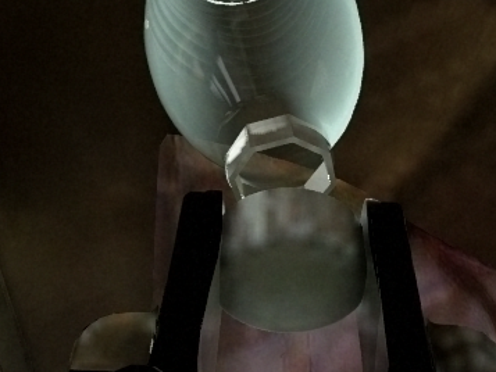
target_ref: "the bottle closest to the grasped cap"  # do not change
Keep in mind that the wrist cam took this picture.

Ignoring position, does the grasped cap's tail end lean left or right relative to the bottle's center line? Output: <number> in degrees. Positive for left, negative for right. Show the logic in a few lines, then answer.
Leading end at (289, 243)
10 mm back along its center line: (289, 282)
If it were straight, that would be at (296, 282)
The difference has a component of 7.0 px left
At about 5.41 px/mm, that's 7.0 / 5.41 = 1.3 mm
Its tail end leans asin(1.3 / 10) = 7° that way, so its leading end points right
Answer: 7

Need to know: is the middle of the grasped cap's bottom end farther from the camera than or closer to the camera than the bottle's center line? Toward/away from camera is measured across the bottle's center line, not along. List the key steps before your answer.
Leading end at (289, 243), bottle at (283, 182)
Gap along the axis ≈ 20.6 mm
Pushed straight on, it lands at (276, 175)
Its miss has a component of 7.7 px closer to the camera
Scale that way ≈ 3.42 px/mm
Offset = 7.7 / 3.42 = 2.3 mm
Answer: Closer
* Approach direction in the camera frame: [-0.15, -0.72, 0.67]
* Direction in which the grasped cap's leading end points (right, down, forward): [-0.01, -0.73, 0.69]
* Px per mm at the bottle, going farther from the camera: 3.4
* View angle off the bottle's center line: 41 degrees
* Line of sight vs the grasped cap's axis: 47 degrees
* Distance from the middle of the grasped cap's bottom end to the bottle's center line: 2.6 mm
